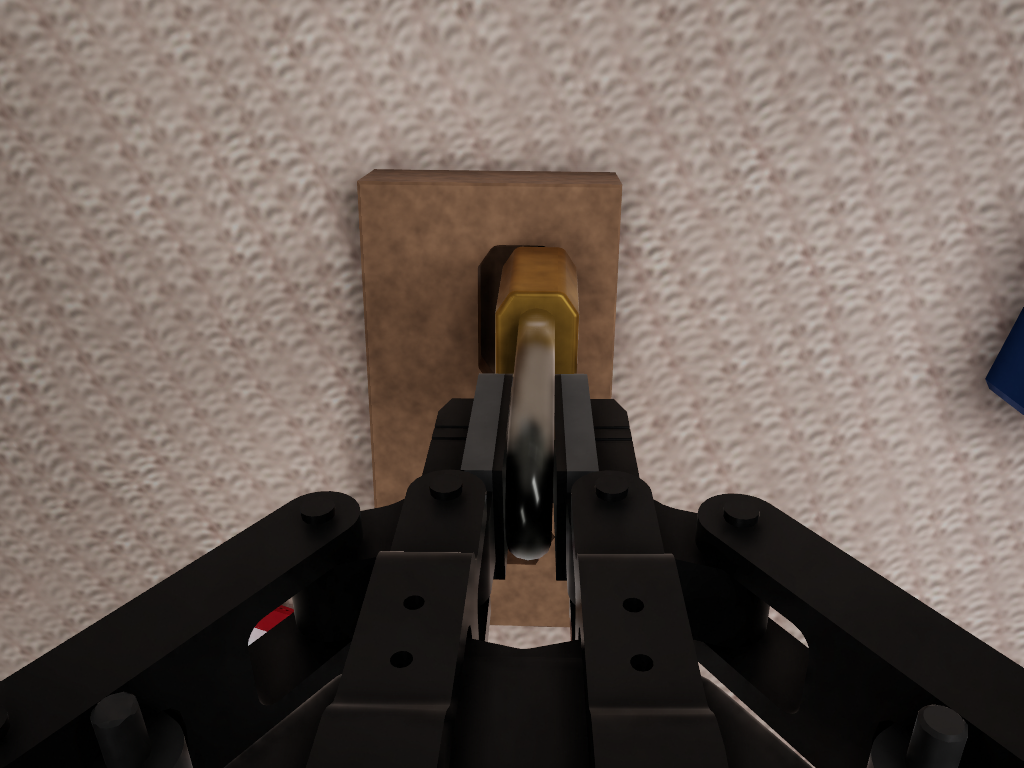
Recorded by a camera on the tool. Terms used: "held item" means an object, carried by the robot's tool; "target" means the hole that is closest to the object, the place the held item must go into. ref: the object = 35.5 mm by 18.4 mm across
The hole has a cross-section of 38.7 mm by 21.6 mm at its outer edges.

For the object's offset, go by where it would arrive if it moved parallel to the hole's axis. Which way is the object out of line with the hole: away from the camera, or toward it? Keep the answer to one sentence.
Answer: It is out of line toward the camera.
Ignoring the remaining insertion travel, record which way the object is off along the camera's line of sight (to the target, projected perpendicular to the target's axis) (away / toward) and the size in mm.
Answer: Toward, 2.9 mm
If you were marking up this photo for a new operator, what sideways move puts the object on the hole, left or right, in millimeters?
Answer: Left, 4.8 mm
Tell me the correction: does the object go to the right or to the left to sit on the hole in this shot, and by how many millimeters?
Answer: To the left, 4.8 millimeters
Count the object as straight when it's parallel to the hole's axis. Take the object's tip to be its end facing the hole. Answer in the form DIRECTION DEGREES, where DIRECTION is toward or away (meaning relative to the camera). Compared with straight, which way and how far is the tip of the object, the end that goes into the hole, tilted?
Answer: toward 6
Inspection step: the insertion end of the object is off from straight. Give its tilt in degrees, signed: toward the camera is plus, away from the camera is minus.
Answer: 6°
